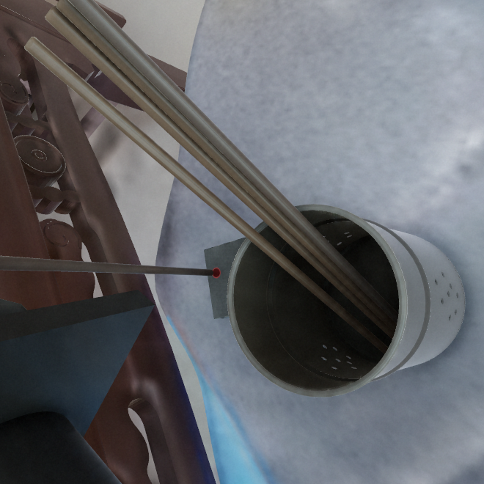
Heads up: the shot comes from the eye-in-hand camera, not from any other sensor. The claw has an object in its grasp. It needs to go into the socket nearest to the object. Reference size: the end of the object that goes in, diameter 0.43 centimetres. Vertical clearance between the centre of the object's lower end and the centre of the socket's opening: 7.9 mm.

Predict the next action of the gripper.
Shift the object 2.7 mm farther from the camera. Then guide it straight in.
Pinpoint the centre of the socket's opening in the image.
x=216, y=272
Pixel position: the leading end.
x=211, y=272
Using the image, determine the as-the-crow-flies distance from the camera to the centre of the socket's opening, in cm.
30.5 cm
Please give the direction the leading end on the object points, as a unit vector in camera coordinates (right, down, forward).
[0.72, 0.07, 0.70]
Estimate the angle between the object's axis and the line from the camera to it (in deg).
38.4°
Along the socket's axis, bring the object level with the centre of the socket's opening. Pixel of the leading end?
x=219, y=273
